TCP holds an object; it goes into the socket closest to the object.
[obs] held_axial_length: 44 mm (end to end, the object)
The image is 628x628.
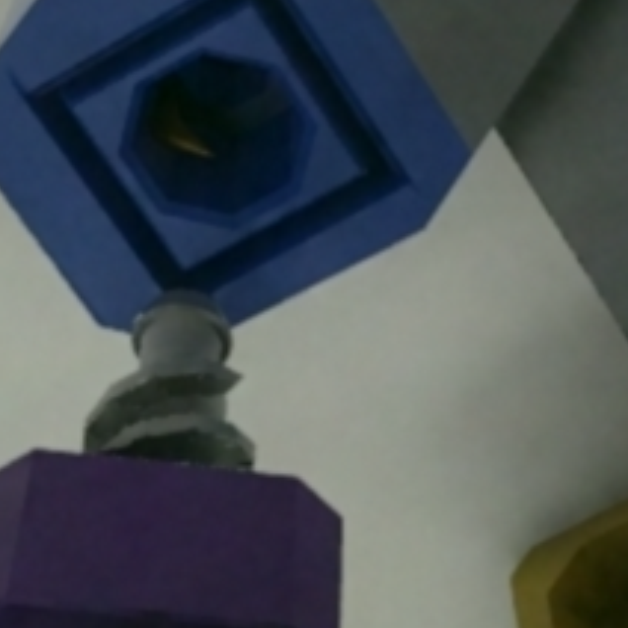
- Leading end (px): (185, 314)
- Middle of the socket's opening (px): (217, 139)
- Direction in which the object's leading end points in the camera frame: [0.04, -0.57, 0.82]
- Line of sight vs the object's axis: 43°
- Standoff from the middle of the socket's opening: 9 mm
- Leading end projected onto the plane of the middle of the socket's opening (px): (191, 256)
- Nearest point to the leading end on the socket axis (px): (212, 191)
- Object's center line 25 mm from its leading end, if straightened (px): (160, 526)
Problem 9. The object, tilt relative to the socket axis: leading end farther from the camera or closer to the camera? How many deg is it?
Closer, 14°
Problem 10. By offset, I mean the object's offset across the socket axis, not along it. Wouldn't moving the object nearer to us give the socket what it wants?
Yes
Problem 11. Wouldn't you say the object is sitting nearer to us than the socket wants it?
No
